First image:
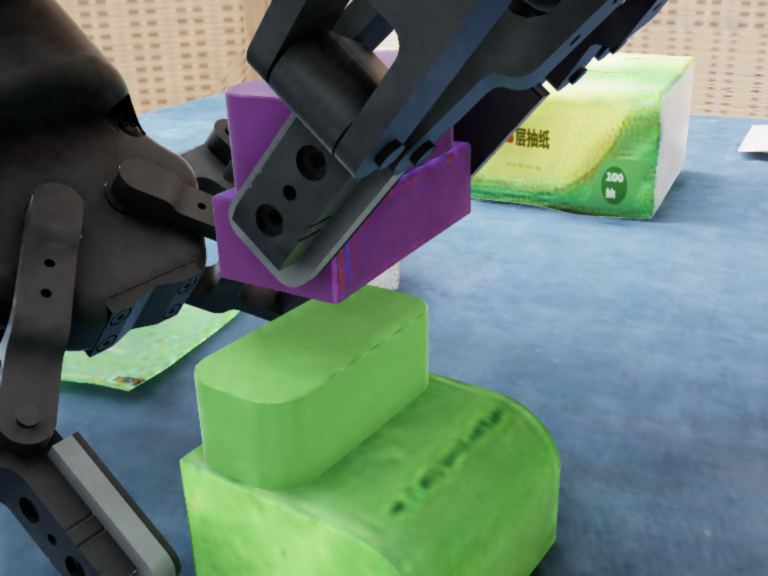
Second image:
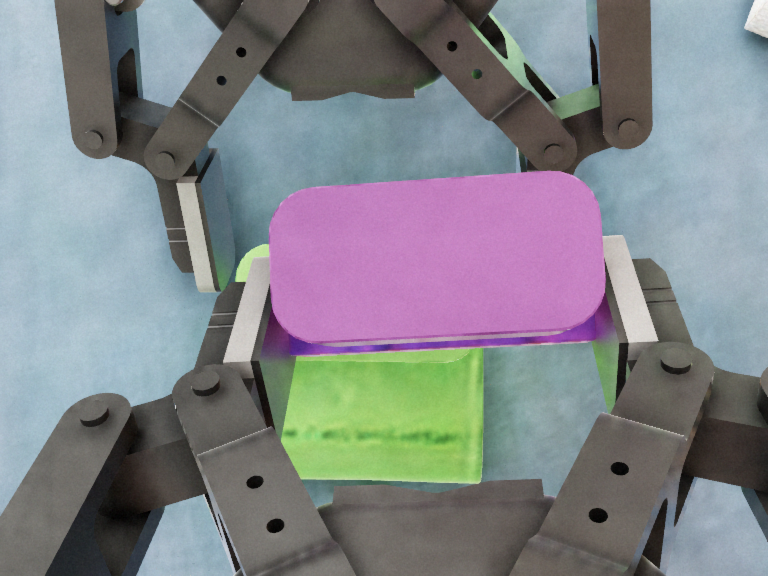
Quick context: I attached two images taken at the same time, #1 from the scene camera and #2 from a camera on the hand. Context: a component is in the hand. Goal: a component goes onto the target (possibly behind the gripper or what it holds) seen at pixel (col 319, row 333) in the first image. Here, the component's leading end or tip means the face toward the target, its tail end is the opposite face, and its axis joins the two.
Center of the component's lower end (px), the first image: (355, 244)
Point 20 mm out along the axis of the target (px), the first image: (315, 251)
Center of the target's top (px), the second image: (356, 302)
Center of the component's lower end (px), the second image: (439, 280)
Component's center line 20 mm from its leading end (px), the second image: (436, 271)
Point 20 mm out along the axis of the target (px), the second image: (346, 295)
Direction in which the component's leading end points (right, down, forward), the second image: [0.09, 0.09, 0.99]
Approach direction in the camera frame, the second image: [0.08, 0.09, 0.99]
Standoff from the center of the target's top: 14.4 mm
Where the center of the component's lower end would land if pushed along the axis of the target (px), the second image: (440, 285)
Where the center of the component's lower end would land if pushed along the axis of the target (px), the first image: (357, 298)

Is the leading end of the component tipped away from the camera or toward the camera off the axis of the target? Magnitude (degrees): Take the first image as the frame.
1° away

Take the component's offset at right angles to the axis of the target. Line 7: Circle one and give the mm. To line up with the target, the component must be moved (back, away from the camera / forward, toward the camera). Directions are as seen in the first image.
Forward, toward the camera, 18.8 mm

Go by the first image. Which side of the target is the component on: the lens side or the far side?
the far side

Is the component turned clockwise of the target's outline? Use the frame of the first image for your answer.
No.

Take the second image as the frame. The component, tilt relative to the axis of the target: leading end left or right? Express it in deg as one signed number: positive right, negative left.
1
